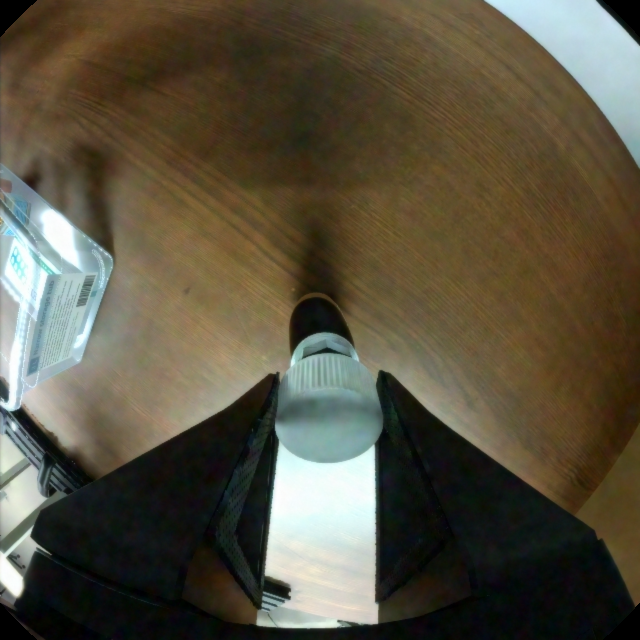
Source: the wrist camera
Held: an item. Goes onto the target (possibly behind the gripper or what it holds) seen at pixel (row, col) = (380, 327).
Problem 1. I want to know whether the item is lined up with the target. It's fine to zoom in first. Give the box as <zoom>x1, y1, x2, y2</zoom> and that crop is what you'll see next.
<zoom>200, 310, 380, 490</zoom>
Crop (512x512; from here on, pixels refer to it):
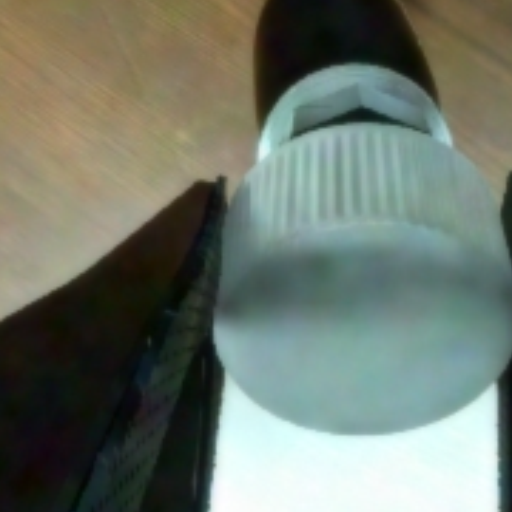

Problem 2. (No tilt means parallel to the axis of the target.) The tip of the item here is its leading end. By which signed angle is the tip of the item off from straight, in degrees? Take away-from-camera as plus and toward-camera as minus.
-14°

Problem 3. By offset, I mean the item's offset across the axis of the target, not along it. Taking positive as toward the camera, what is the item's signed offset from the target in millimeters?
+1.6 mm

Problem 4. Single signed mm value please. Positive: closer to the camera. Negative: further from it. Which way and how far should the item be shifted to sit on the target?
-1.6
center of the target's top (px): (361, 199)
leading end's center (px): (362, 241)
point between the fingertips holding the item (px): (363, 237)
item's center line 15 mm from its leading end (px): (368, 336)
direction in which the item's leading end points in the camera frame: [-0.02, -0.40, 0.92]
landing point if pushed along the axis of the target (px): (355, 188)
